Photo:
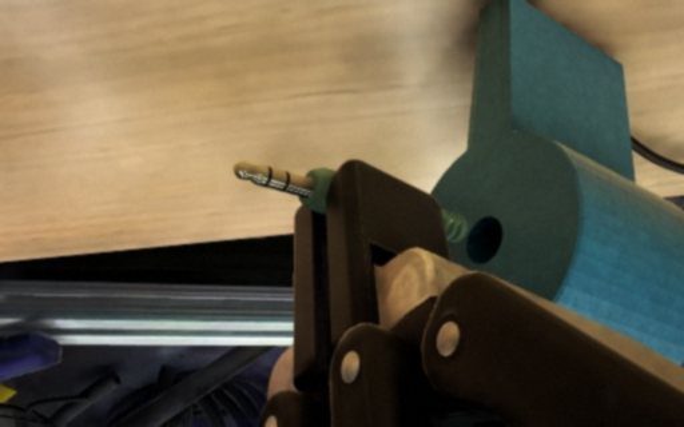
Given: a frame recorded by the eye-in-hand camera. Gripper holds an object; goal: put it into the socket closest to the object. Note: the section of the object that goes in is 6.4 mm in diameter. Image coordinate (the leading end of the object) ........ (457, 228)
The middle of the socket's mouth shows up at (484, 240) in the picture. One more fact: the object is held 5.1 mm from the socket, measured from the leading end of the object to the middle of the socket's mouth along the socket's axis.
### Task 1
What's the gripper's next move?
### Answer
Tilt the object's back end 5 deg toward the top of the picture and 5 deg further from the camera, pivoting on its leading end. Move the object 2.9 mm nearer to the camera. Then push it straight in.
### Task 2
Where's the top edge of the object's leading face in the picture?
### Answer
(461, 214)
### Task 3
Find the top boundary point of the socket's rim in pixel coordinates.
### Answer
(493, 216)
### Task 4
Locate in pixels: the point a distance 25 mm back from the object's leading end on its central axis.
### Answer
(359, 202)
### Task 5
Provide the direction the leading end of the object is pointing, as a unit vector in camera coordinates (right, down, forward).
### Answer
[0.79, 0.20, 0.58]
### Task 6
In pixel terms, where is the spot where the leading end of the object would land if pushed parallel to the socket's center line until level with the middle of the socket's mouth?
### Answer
(475, 235)
